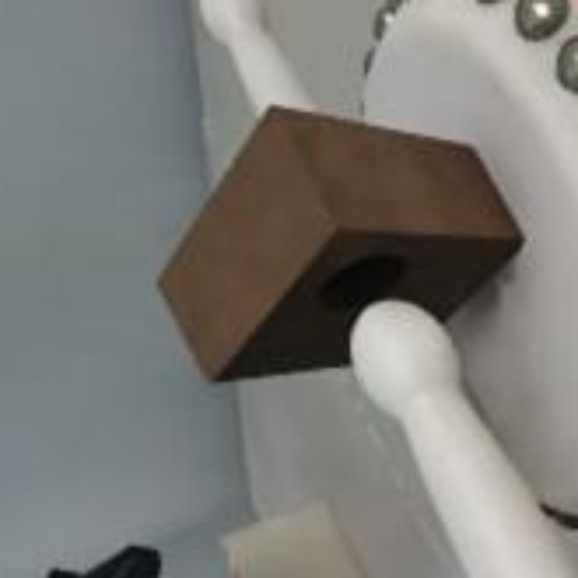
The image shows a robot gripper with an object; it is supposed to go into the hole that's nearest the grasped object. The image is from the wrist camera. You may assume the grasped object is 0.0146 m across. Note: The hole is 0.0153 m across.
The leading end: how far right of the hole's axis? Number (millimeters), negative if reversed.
0

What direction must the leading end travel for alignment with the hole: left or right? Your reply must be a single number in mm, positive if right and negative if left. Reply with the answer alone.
0

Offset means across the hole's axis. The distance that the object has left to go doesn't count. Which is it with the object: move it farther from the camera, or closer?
Move it farther from the camera, 5 mm.

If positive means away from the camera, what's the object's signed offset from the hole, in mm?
-5 mm
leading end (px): (375, 307)
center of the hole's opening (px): (363, 283)
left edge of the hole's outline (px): (318, 304)
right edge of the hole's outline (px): (407, 262)
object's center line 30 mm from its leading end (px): (470, 479)
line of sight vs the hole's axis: 65.5°
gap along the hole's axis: 6 mm
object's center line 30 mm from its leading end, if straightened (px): (469, 480)
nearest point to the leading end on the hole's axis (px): (382, 318)
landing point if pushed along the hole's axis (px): (356, 270)
